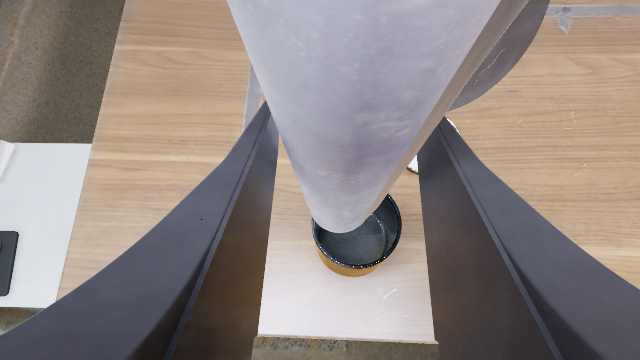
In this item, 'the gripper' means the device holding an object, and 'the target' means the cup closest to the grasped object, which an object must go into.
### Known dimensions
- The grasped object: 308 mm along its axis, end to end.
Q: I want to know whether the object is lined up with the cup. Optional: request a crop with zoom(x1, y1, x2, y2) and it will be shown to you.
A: zoom(140, 0, 450, 310)
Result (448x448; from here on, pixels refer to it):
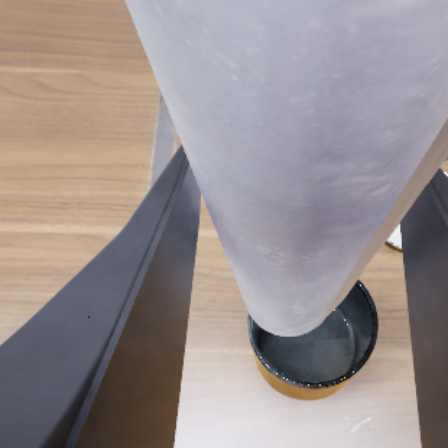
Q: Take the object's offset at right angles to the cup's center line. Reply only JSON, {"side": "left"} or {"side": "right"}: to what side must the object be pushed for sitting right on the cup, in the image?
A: {"side": "right"}
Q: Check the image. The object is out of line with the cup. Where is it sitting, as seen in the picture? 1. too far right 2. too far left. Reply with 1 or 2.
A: 2
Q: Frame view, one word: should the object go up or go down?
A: up
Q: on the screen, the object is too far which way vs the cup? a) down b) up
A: a
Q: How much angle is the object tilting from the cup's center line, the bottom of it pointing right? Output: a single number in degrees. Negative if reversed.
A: 0
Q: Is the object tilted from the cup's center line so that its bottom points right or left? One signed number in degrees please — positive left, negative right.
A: 0
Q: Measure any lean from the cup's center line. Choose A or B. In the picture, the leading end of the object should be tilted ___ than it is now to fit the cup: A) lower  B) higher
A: A
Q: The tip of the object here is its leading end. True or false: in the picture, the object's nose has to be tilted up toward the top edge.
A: False
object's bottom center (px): [288, 291]
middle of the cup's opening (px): [312, 321]
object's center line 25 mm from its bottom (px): [289, 283]
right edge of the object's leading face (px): [333, 291]
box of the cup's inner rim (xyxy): [252, 264, 373, 382]
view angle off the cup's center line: 13°
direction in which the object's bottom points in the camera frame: [0.03, 0.21, 0.98]
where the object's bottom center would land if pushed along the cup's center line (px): [286, 335]
